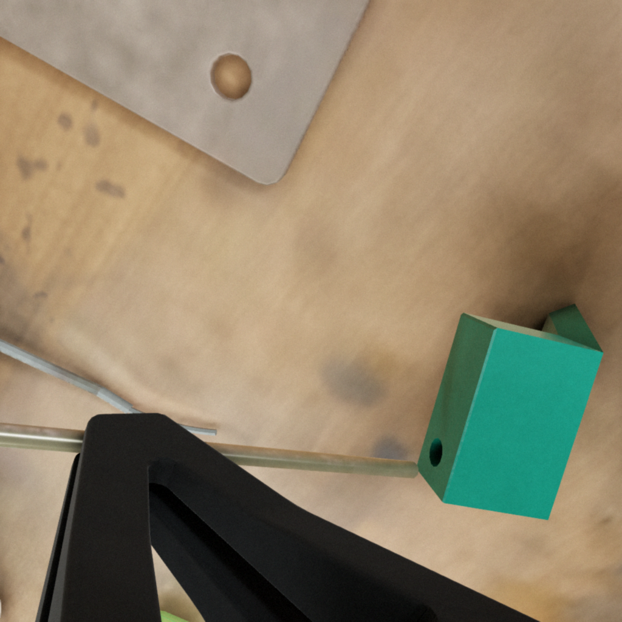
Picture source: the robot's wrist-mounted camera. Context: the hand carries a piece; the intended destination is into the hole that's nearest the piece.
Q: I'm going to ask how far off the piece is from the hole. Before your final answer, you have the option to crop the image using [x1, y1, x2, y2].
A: [290, 390, 500, 600]
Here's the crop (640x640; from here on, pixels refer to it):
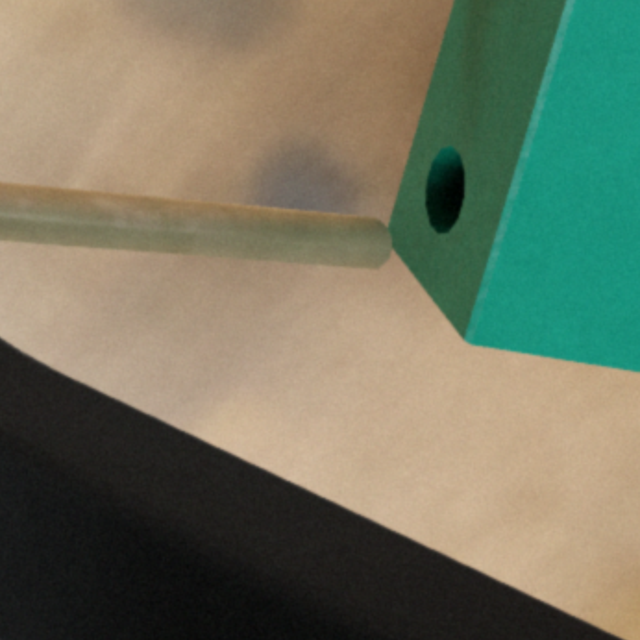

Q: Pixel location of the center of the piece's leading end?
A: (378, 243)

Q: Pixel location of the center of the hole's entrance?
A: (444, 189)

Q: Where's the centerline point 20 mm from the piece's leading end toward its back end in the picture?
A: (171, 226)

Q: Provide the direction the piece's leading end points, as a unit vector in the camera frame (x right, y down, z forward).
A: [0.85, 0.20, 0.49]

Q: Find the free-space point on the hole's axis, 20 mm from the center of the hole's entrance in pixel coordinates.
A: (215, 148)

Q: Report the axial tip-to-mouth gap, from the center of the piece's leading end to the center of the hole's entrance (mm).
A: 6.3

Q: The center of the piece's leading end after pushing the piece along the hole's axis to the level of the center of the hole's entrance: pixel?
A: (450, 256)

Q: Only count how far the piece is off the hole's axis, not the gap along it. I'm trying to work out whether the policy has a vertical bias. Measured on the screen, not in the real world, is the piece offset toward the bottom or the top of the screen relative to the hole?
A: Bottom

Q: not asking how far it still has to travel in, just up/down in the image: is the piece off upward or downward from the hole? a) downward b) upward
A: a

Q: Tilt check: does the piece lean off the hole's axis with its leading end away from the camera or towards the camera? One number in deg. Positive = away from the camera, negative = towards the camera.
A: 17

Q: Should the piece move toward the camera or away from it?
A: away

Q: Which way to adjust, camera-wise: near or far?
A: Far.

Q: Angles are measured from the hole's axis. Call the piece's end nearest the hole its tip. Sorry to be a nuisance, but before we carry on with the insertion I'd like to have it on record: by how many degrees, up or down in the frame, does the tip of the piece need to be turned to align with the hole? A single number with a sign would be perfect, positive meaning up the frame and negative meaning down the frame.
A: -3°
